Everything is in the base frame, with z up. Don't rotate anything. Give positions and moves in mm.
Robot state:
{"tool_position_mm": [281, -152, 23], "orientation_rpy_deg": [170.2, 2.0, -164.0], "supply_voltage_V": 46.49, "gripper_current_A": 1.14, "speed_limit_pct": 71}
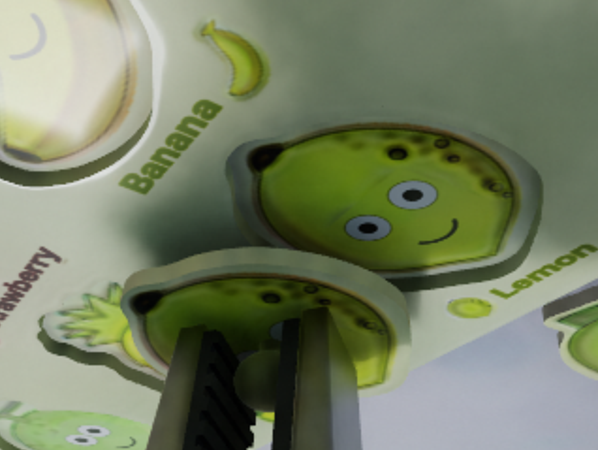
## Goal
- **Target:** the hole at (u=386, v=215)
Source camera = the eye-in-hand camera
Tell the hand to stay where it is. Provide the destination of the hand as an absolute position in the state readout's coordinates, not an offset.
[281, -152, 23]
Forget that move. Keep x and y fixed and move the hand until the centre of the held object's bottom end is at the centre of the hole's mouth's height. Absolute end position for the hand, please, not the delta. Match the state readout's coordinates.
[281, -152, 13]
